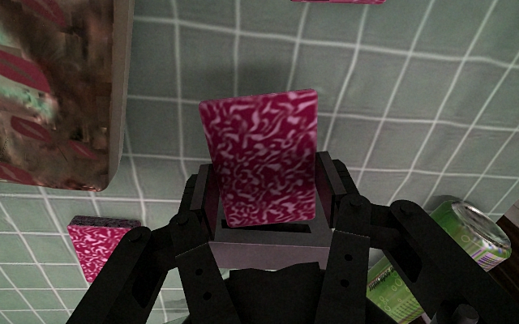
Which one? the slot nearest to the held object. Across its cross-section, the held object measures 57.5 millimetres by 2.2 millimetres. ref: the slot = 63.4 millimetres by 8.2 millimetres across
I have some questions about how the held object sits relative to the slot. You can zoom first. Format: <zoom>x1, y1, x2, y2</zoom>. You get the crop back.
<zoom>150, 50, 370, 270</zoom>
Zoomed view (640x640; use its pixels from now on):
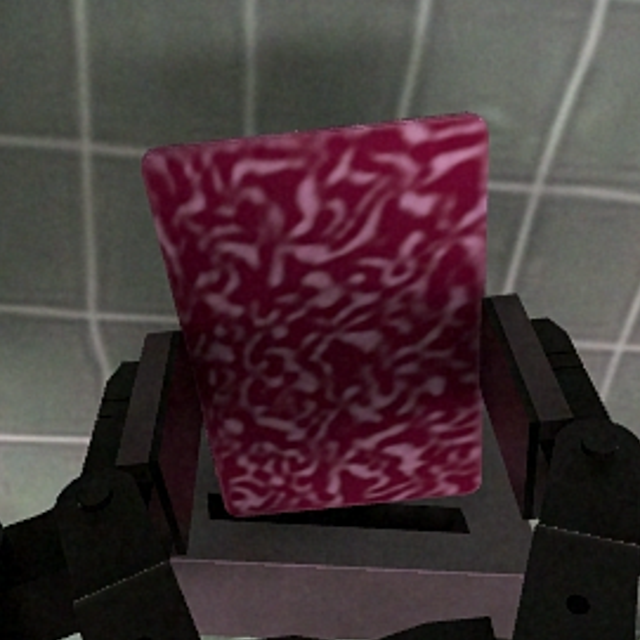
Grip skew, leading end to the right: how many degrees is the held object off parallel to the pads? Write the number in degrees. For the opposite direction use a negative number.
0
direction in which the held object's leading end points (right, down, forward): [0.10, 0.81, 0.57]
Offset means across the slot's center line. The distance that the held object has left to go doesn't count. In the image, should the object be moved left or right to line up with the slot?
Left
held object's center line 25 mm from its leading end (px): (342, 422)
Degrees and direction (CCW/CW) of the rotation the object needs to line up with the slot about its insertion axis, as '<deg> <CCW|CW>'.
2 CCW
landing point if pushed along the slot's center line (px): (343, 534)
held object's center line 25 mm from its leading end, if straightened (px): (373, 424)
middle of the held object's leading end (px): (351, 505)
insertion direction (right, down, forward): [-0.16, 0.80, 0.57]
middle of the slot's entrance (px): (339, 513)
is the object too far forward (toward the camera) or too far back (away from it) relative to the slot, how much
too far forward, 6 mm
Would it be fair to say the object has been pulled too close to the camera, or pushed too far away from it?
pulled
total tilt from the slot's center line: 15°
